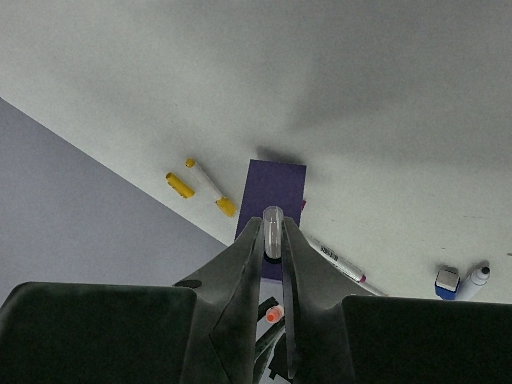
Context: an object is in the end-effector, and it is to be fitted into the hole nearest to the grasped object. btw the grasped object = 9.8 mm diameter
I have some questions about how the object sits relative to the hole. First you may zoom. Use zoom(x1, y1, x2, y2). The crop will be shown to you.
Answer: zoom(230, 190, 330, 290)
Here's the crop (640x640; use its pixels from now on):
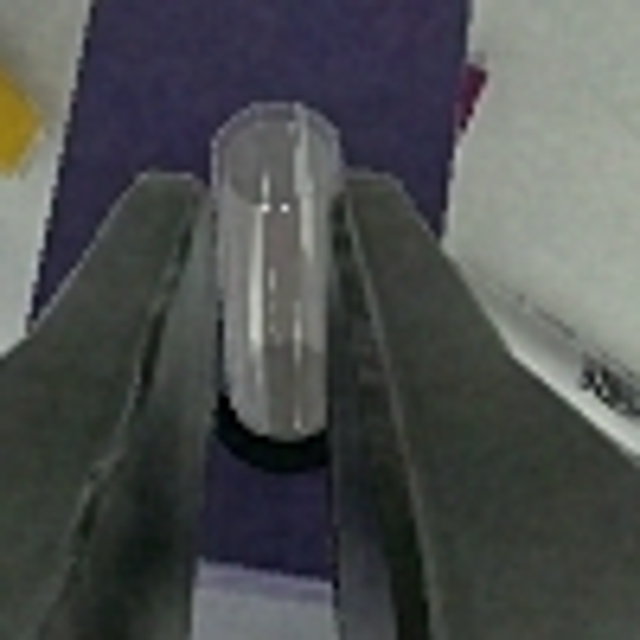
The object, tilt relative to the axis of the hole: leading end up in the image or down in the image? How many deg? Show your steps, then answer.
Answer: Leading end at (286, 385)
30 mm back along its center line: (277, 190)
If it were straight, that would be at (278, 296)
The difference has a component of 110.6 px up in the image
At about 13.55 px/mm, that's 110.6 / 13.55 = 8.2 mm
Its tail end leans asin(8.2 / 30) = 16° that way, so its leading end points down in the image
=> down, 16 degrees
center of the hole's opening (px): (287, 389)
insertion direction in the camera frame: [0.07, 0.38, 0.92]
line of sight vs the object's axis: 28 degrees
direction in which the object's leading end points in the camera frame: [0.07, 0.62, 0.78]
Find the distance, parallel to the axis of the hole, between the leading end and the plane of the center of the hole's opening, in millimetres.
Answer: Hard to tell when looking along the axis: about 0 to 6 mm. A look from the side would settle it.
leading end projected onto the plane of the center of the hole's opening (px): (286, 389)
